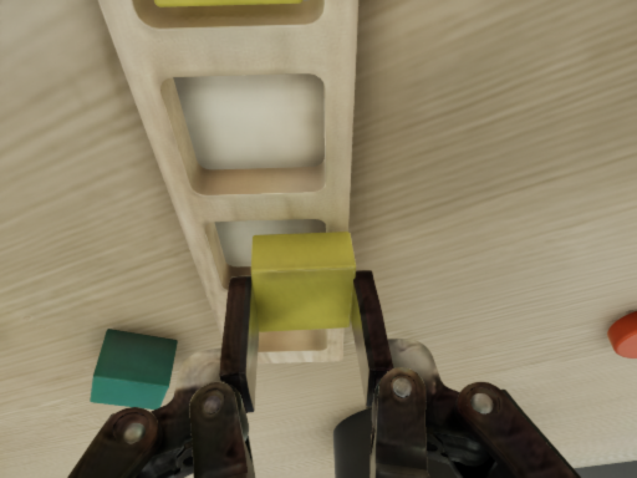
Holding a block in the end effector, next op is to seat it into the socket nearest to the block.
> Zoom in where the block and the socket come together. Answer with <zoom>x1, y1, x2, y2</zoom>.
<zoom>100, 100, 390, 390</zoom>
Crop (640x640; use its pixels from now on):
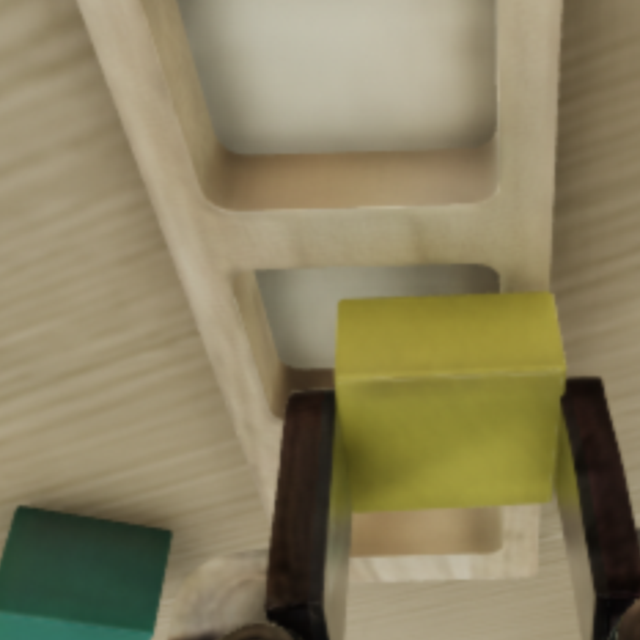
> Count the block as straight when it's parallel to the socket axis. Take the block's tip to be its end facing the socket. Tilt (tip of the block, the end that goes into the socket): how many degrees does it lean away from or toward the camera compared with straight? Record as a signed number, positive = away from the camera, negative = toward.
7°
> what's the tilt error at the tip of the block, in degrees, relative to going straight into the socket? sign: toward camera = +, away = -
-7°
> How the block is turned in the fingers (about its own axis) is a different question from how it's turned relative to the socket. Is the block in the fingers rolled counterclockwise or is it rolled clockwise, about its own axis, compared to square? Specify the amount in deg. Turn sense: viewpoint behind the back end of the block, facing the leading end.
Clockwise, 3 deg
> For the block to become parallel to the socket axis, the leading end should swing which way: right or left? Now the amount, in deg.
Right, 3 deg
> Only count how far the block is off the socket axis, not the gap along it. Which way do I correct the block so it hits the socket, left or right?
left
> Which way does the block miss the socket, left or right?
right
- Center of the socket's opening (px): [376, 351]
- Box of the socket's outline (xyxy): [226, 263, 502, 423]
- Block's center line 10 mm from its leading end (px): [449, 413]
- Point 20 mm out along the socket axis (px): [371, 459]
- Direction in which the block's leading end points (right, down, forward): [-0.08, -0.68, 0.73]
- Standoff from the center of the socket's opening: 2.8 mm
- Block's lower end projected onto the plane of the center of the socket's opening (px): [446, 350]
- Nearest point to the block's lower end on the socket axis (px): [376, 365]
